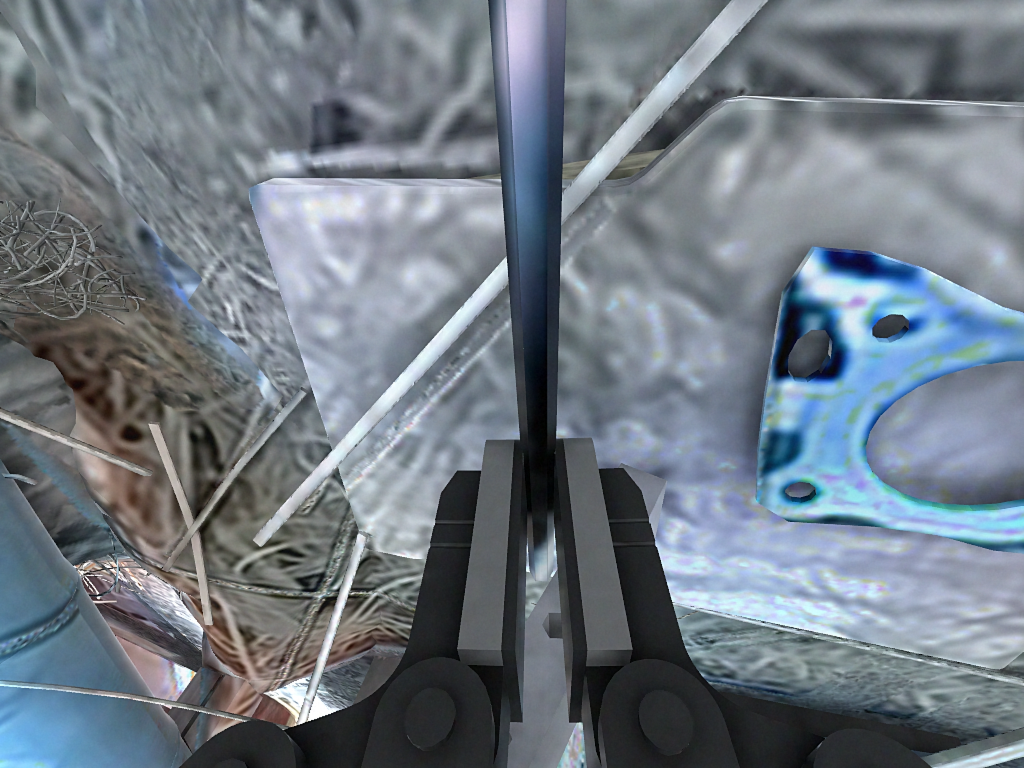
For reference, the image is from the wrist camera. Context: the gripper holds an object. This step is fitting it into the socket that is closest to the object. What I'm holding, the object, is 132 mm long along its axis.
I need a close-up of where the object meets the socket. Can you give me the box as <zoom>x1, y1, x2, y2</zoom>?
<zoom>420, 480, 620, 680</zoom>
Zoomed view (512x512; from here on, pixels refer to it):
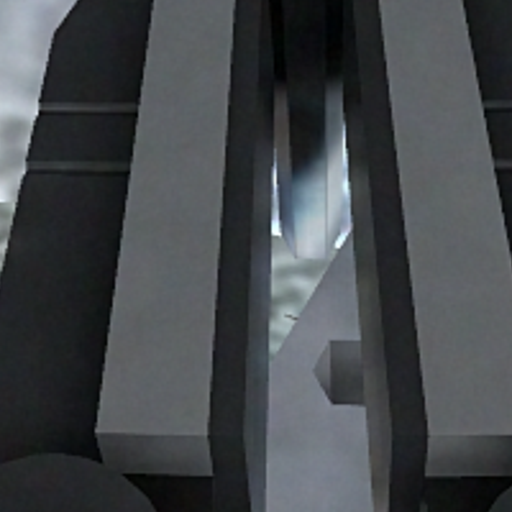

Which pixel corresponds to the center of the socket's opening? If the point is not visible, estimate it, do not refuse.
[349, 372]

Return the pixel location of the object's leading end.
[310, 232]

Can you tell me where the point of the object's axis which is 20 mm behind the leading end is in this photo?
[308, 142]

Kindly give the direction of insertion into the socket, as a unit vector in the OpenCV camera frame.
[0.06, 0.80, 0.60]

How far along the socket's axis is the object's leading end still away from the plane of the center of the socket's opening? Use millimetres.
12.9 mm

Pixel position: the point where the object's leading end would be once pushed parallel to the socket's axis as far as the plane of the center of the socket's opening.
[313, 301]

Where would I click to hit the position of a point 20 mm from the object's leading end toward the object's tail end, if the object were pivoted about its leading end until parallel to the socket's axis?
[305, 106]

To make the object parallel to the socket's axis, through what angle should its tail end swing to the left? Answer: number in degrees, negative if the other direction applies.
1

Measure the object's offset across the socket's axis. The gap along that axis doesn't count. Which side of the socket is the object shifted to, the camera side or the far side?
The far side, 7.3 mm.

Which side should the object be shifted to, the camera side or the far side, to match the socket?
The camera side, 7.3 mm.

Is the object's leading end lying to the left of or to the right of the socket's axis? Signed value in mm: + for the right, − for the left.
-3.5

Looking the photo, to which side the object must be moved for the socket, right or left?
Right

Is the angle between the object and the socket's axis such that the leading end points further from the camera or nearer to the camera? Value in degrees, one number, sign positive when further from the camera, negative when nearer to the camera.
10

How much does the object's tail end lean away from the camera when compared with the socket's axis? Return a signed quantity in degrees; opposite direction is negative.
-10
